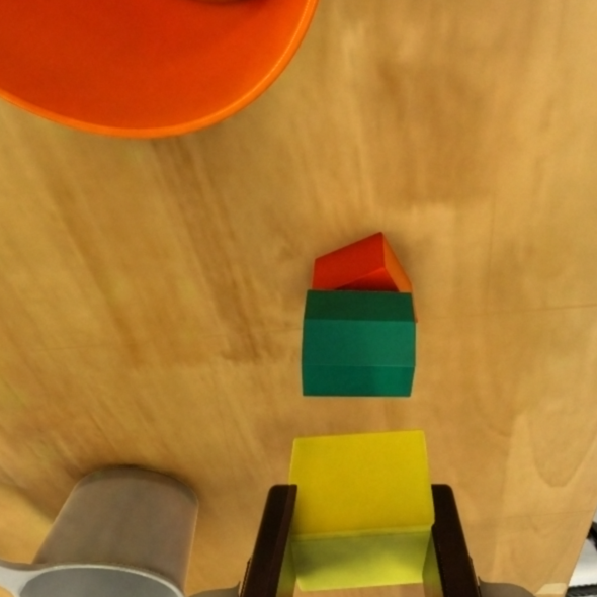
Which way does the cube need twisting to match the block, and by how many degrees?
Clockwise, 8°

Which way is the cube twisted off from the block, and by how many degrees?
Counterclockwise, 8°

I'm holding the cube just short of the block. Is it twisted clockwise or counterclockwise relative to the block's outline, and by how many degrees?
Counterclockwise, 8 degrees.

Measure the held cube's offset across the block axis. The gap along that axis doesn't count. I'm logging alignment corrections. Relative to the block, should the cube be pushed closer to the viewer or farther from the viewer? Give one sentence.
It should be pushed farther from the viewer.

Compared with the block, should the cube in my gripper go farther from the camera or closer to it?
It should go farther from the camera.

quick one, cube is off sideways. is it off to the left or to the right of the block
to the right

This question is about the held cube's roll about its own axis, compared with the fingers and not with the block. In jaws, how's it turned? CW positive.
-6°

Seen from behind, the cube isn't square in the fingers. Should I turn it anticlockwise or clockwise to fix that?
clockwise

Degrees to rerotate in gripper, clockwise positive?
+6°
